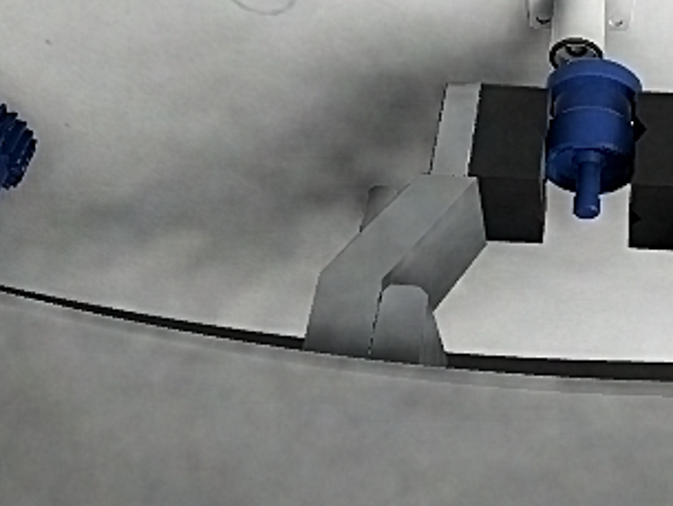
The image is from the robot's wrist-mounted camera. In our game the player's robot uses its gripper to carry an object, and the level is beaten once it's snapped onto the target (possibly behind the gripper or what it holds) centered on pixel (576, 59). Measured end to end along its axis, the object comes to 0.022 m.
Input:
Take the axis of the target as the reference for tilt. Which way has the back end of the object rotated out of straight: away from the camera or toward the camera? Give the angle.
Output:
Away from the camera, 3°
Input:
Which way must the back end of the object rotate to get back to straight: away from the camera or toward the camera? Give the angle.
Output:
Toward the camera, 3°
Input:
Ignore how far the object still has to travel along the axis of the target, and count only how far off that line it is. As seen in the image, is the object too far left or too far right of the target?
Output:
Too far right
